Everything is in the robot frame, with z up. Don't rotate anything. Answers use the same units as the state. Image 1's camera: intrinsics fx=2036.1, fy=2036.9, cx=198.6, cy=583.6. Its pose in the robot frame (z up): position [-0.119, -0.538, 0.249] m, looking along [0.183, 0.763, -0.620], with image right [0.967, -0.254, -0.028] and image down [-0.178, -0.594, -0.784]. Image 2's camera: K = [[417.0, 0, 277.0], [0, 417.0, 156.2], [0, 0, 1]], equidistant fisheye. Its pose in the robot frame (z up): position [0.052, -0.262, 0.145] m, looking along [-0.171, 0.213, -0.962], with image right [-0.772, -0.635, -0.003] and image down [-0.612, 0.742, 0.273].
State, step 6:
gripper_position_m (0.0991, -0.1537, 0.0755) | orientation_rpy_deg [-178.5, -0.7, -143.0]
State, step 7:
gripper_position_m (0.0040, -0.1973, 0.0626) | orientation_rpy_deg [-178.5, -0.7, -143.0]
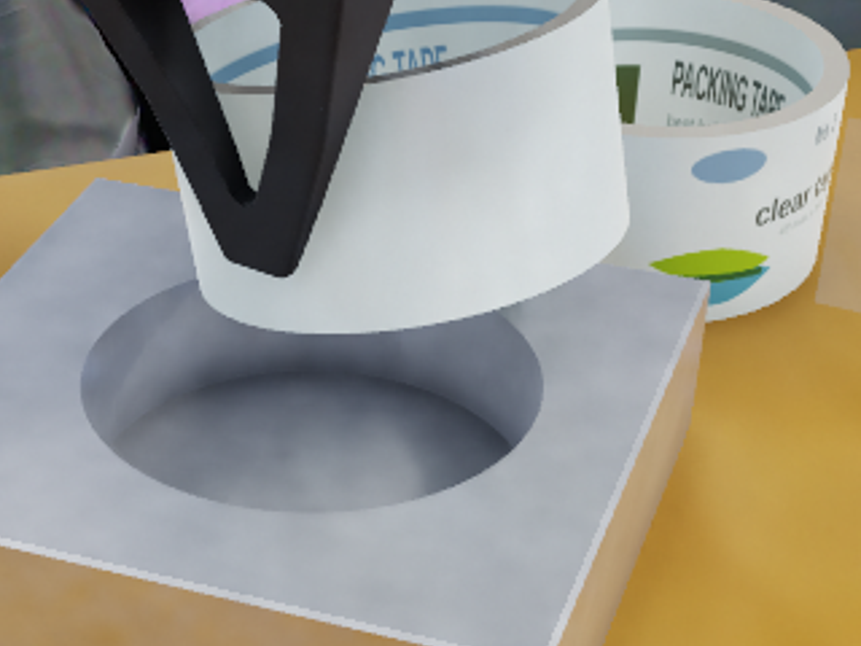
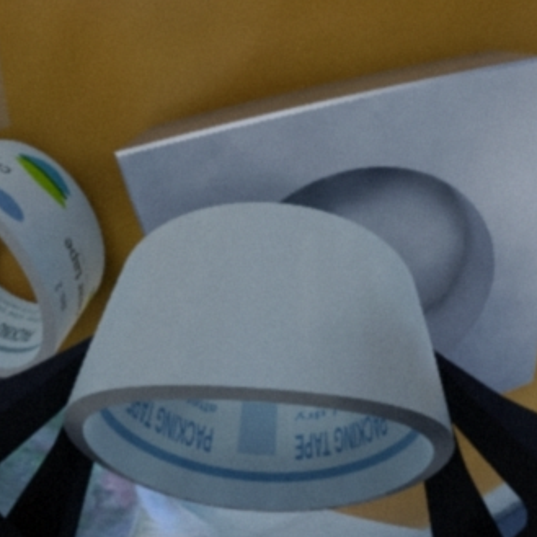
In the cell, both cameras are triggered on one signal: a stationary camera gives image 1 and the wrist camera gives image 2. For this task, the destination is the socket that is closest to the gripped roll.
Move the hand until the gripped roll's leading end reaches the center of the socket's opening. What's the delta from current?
(-0.0264, -0.0187, -0.0146)
